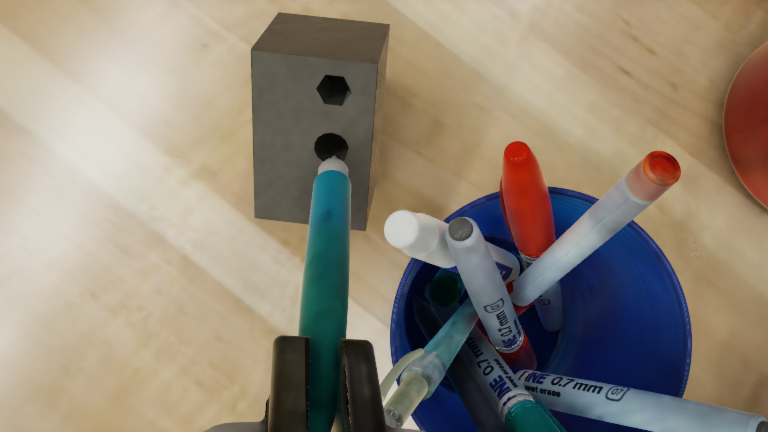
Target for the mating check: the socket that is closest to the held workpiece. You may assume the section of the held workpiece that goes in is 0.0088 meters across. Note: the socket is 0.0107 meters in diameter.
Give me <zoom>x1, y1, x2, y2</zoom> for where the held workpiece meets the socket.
<zoom>280, 90, 410, 220</zoom>
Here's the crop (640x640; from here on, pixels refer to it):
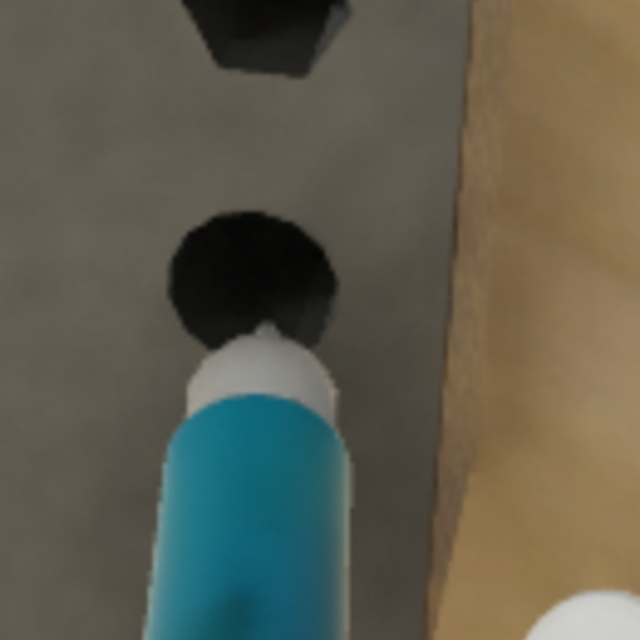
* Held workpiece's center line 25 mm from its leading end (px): [251, 576]
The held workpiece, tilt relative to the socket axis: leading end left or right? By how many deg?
Left, 8°
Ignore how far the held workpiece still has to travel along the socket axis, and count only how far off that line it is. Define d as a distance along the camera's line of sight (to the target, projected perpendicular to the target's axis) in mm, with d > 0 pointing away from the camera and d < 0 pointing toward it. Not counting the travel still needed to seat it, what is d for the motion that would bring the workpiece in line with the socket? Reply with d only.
1
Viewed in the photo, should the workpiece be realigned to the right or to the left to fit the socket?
Left
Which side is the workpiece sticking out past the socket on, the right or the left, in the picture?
right
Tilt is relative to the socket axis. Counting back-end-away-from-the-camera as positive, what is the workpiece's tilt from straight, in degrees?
3 degrees
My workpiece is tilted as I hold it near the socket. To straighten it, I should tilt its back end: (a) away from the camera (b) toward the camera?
b
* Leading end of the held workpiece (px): [267, 327]
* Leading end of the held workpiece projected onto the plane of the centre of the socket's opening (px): [280, 289]
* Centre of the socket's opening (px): [253, 289]
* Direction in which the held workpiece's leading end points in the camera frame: [-0.02, -0.61, 0.79]
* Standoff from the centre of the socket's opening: 5 mm
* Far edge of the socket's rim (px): [228, 360]
